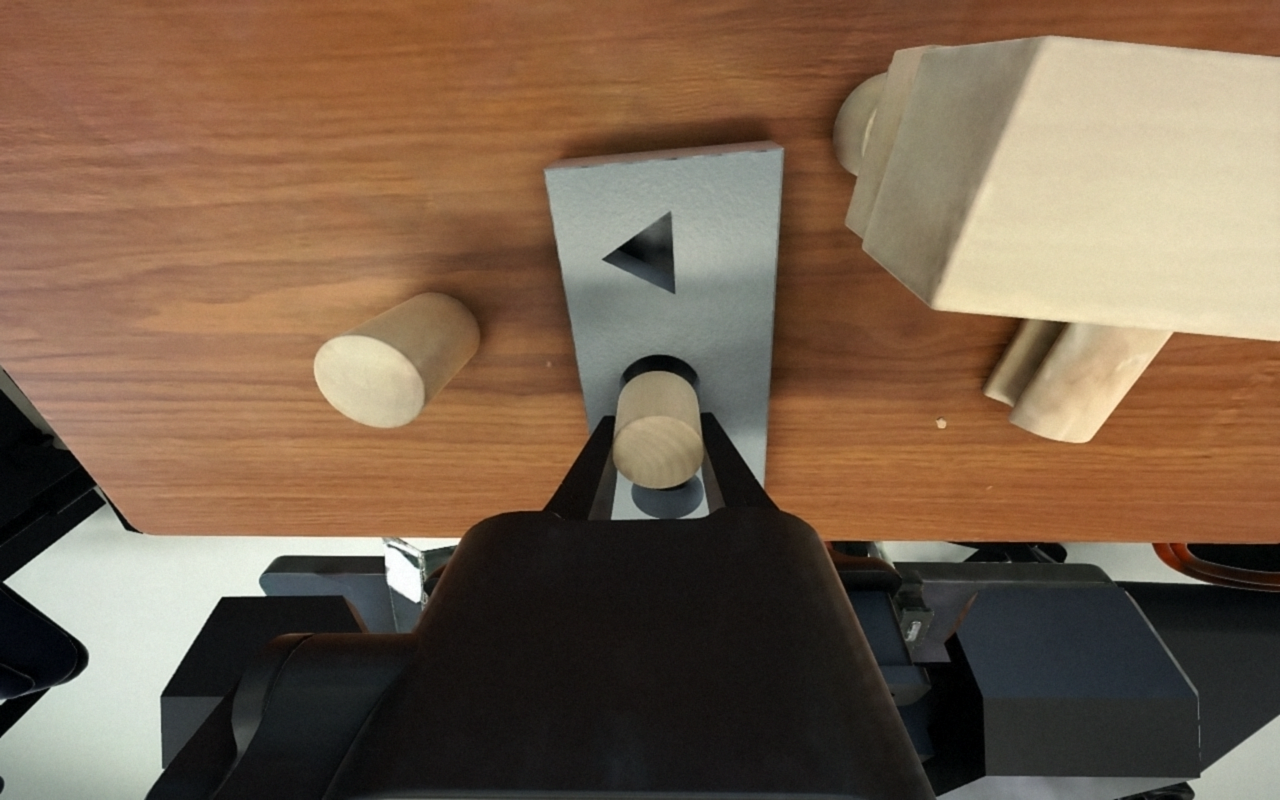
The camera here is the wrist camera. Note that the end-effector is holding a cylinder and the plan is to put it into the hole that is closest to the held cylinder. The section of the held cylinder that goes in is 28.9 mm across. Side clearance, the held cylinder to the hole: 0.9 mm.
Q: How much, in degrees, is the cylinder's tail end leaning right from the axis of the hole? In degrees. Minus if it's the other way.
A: 1
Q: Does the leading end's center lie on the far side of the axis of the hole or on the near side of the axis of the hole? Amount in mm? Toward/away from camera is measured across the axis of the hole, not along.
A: far side, 3 mm
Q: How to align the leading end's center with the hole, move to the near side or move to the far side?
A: near side
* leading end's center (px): (657, 405)
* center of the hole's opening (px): (659, 391)
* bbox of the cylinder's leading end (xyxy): [618, 370, 697, 436]
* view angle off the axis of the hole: 31°
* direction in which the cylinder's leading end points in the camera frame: [0.03, -0.53, 0.85]
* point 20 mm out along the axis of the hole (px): (659, 422)
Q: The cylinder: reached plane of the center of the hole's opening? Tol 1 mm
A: no
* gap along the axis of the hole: 5 mm
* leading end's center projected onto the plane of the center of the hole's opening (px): (658, 397)
